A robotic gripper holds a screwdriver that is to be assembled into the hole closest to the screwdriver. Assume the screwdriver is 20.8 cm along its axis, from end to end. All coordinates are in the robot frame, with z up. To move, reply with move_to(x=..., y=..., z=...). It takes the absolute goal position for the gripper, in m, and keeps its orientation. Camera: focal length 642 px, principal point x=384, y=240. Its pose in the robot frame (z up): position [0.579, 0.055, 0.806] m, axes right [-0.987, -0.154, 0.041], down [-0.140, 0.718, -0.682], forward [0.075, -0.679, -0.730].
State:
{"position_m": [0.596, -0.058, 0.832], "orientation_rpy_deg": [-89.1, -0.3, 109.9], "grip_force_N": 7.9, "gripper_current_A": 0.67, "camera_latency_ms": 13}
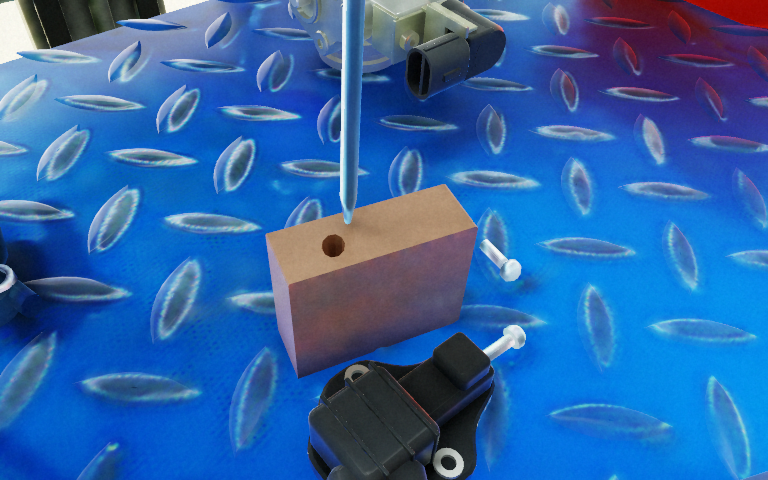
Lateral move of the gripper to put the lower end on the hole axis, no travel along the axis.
move_to(x=0.598, y=-0.049, z=0.832)
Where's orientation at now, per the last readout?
[-89.1, -0.3, 109.9]
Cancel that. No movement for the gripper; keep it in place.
move_to(x=0.596, y=-0.058, z=0.832)
